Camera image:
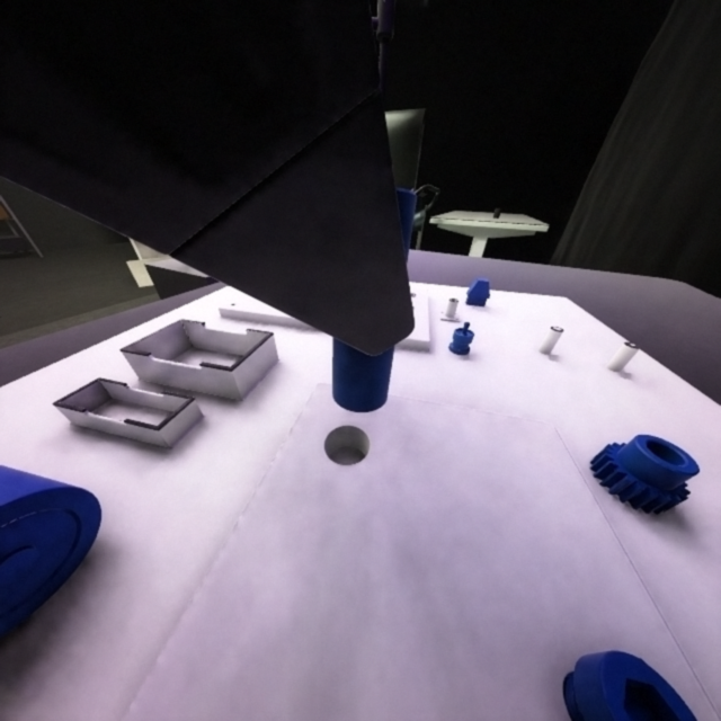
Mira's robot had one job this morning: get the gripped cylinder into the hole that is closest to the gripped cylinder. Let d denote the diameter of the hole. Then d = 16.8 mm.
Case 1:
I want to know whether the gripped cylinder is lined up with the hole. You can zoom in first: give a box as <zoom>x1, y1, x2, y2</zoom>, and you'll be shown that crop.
<zoom>240, 290, 470, 520</zoom>
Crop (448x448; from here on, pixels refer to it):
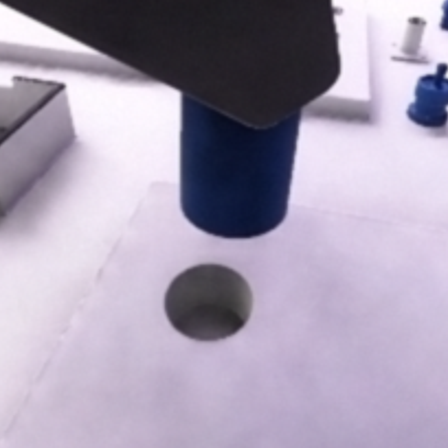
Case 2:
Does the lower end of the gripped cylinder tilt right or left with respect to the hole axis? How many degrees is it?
Left, 2°
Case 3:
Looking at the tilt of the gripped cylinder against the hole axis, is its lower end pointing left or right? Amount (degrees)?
Left, 2°
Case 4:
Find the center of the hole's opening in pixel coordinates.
(209, 299)
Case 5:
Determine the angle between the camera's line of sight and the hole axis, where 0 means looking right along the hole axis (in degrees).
35°
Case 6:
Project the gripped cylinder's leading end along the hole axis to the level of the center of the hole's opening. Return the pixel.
(229, 312)
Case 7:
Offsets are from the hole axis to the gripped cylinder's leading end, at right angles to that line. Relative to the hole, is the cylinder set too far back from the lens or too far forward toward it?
Too far forward toward the lens, 3 mm.
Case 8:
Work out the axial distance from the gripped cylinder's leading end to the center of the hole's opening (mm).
27 mm
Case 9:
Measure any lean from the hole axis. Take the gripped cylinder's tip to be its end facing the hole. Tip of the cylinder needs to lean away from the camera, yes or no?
Yes
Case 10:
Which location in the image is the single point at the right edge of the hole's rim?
(253, 299)
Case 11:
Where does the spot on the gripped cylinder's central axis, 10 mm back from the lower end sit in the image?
(238, 148)
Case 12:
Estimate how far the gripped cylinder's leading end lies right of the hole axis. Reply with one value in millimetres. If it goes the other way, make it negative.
4
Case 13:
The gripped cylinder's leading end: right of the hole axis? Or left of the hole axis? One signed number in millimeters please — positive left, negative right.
-4
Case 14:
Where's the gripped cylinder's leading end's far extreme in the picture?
(233, 174)
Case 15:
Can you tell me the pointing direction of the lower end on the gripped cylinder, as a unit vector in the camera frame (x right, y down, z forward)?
[-0.06, 0.87, 0.49]
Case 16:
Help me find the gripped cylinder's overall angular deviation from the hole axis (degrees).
6°
